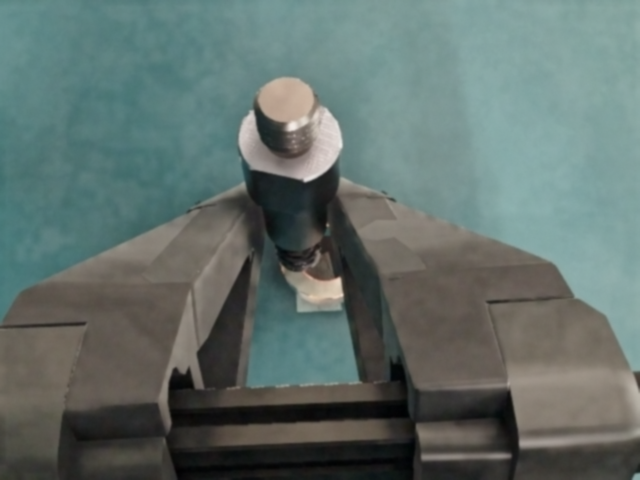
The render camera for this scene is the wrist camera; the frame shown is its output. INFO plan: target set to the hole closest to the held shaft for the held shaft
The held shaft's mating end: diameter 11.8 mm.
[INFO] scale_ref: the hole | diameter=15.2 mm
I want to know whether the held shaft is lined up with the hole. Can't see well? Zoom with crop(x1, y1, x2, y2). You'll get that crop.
crop(210, 120, 420, 330)
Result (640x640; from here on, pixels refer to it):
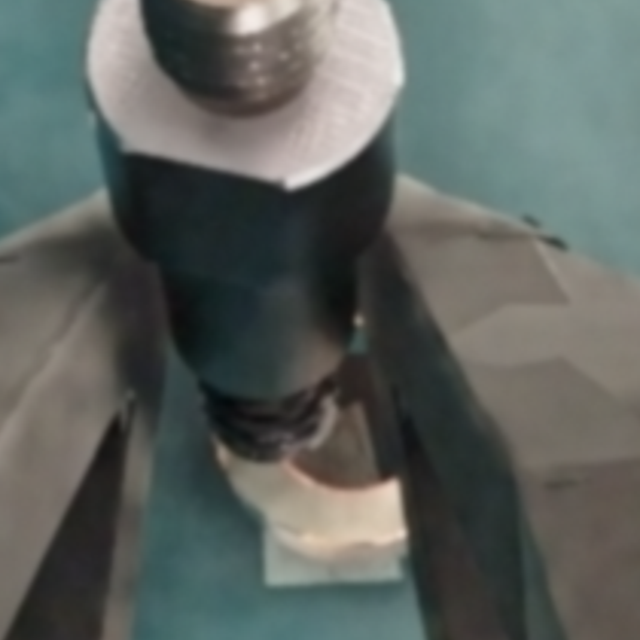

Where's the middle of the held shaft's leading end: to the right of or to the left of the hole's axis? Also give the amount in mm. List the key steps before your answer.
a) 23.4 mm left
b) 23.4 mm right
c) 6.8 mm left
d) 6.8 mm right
Bottom at (272, 409), hole at (351, 405)
Gap along the axis ≈ 3.3 mm
Pushed straight in, it lands at (275, 418)
Its miss has a component of 76.8 px to the left
Scale that way ≈ 11.29 px/mm
Offset = 76.8 / 11.29 = 6.8 mm
Answer: c

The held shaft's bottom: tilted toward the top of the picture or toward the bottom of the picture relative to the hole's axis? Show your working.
Bottom at (272, 409)
50 mm back along its center line: (246, 99)
If it were straight, that would be at (212, 217)
The difference has a component of 121.4 px toward the top of the picture
At about 14.68 px/mm, that's 121.4 / 14.68 = 8.3 mm
Its tail end leans asin(8.3 / 50) = 10° that way, so its bottom points toward the bottom of the picture
Answer: down

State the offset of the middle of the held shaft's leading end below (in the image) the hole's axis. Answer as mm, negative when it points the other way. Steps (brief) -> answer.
Bottom at (272, 409), hole at (351, 405)
Gap along the axis ≈ 3.3 mm
Pushed straight in, it lands at (275, 418)
Its miss has a component of 12.2 px toward the bottom of the picture
Scale that way ≈ 10.97 px/mm
Offset = 12.2 / 10.97 = 1.1 mm
Answer: 1.1

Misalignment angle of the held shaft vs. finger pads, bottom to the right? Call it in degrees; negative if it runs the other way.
-1

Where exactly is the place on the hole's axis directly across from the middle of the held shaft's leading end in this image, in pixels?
(350, 396)
